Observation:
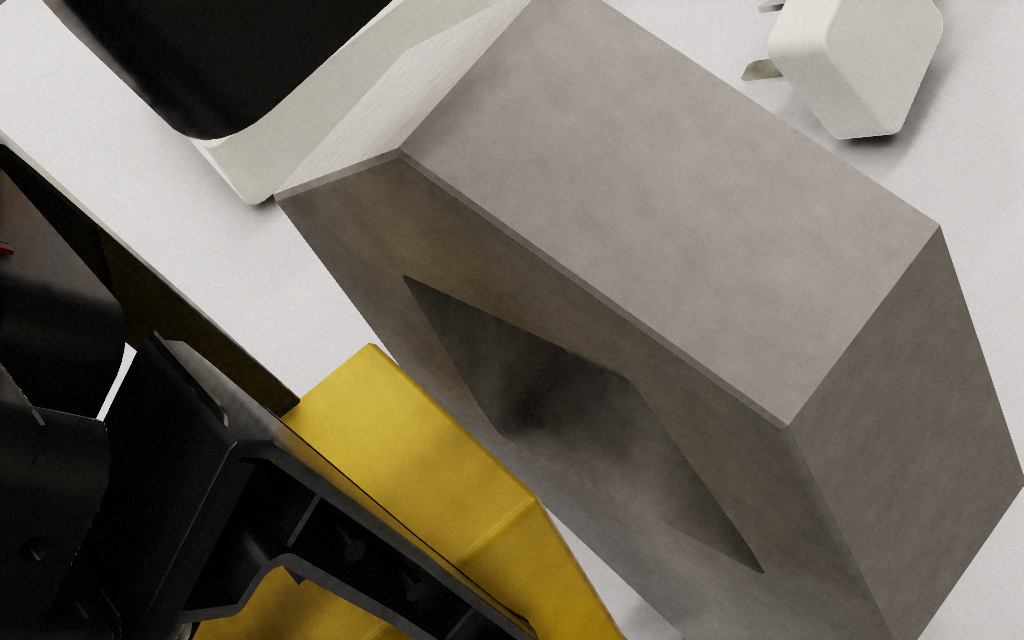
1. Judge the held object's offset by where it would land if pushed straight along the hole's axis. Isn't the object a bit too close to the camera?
No
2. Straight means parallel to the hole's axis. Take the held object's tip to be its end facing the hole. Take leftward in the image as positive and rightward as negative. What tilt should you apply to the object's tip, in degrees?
10°
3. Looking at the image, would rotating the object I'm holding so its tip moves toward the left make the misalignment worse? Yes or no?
No
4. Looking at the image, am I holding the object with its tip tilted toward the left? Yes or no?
No
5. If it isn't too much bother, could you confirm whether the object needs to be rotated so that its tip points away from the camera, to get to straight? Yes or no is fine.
Yes
